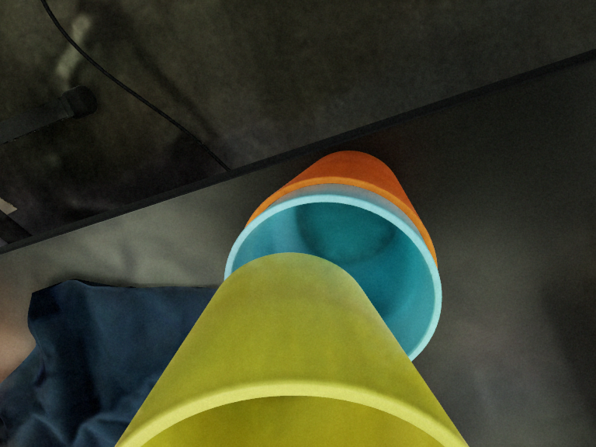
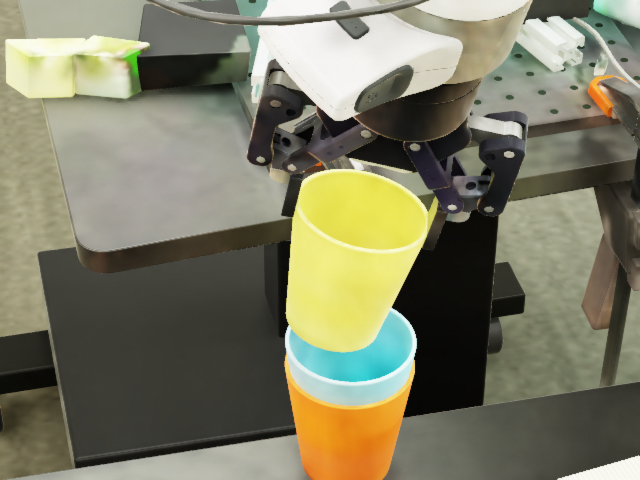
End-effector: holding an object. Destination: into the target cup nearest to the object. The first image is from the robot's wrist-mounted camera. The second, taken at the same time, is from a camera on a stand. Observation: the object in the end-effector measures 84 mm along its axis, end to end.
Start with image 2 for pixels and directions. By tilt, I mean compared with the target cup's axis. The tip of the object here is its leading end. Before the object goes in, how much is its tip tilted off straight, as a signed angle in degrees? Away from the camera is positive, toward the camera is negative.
-2.6°
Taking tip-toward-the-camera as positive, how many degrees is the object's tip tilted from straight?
2.6 degrees
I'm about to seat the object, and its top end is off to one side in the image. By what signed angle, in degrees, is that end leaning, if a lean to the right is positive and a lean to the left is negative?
11.0°
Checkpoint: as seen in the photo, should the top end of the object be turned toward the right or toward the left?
left
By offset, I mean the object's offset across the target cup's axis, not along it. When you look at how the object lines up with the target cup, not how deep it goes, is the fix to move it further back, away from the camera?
Yes
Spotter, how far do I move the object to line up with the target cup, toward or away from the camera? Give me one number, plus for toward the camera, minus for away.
-2.2 mm
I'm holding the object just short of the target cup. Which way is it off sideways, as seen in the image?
Left.
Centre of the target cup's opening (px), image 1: (328, 298)
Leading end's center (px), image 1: (290, 326)
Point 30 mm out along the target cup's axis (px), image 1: (317, 349)
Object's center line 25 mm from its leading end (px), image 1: (290, 370)
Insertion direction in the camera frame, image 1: [0.17, -0.39, 0.91]
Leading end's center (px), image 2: (331, 322)
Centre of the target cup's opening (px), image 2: (350, 339)
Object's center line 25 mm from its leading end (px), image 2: (340, 289)
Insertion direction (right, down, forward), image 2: [-0.02, 0.78, 0.62]
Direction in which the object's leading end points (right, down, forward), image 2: [-0.21, 0.79, 0.57]
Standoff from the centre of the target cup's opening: 14.6 mm
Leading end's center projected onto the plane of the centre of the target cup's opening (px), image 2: (330, 341)
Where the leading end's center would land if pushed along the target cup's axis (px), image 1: (297, 303)
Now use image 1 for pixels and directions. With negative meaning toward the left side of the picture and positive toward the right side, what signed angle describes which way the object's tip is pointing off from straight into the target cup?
-9.6°
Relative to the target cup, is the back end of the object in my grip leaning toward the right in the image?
Yes
